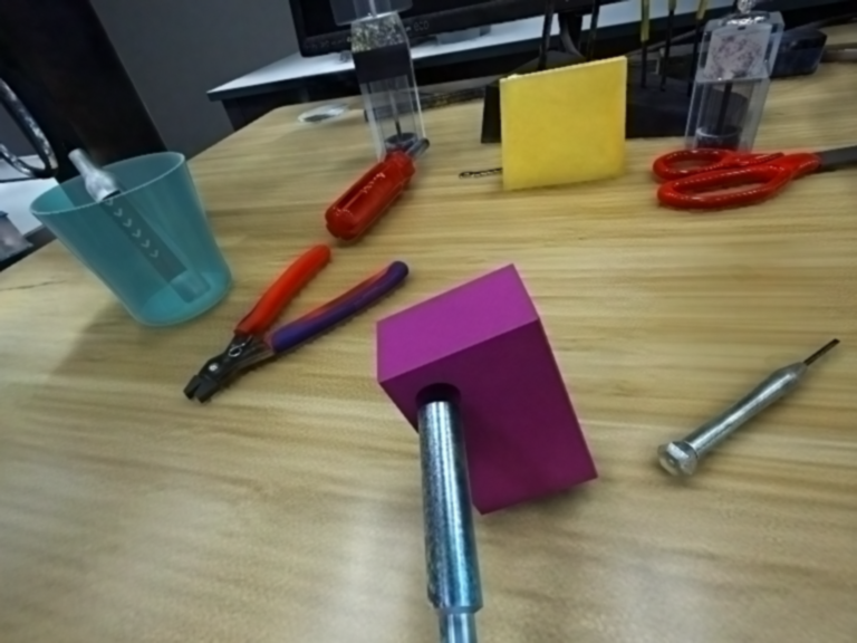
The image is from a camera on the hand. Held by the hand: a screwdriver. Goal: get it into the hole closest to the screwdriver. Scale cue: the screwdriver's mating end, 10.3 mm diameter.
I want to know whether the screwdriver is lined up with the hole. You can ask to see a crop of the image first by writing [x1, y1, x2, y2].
[300, 310, 560, 570]
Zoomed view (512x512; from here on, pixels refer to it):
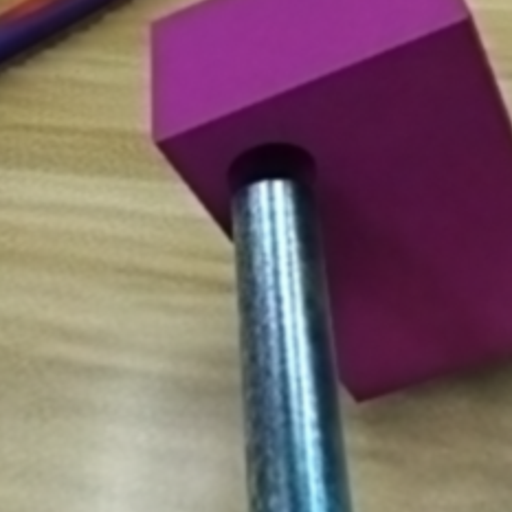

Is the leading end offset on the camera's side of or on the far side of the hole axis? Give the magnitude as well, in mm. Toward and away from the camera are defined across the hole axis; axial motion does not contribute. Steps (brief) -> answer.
Leading end at (273, 195), hole at (272, 174)
Gap along the axis ≈ 1.4 mm
Pushed straight in, it lands at (272, 186)
Its miss has a component of 11.7 px away from the camera
Scale that way ≈ 5.49 px/mm
Offset = 11.7 / 5.49 = 2.1 mm
Answer: 2.1 mm to the far side

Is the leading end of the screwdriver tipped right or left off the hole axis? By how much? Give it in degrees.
4° right

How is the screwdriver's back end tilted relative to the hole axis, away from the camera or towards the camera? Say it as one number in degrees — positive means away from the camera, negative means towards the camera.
15

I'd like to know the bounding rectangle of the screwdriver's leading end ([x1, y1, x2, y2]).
[231, 176, 316, 213]

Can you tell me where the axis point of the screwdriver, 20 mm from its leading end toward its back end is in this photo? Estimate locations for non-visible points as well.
(288, 366)

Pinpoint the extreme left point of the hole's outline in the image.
(226, 182)

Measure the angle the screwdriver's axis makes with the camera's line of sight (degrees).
65

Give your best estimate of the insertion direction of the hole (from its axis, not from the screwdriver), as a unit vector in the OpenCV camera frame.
[-0.10, -0.61, 0.78]

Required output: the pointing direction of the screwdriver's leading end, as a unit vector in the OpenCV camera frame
[-0.06, -0.80, 0.59]

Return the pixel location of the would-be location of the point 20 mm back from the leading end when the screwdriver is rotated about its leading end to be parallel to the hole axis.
(296, 344)

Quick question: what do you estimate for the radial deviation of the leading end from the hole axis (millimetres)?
2.1
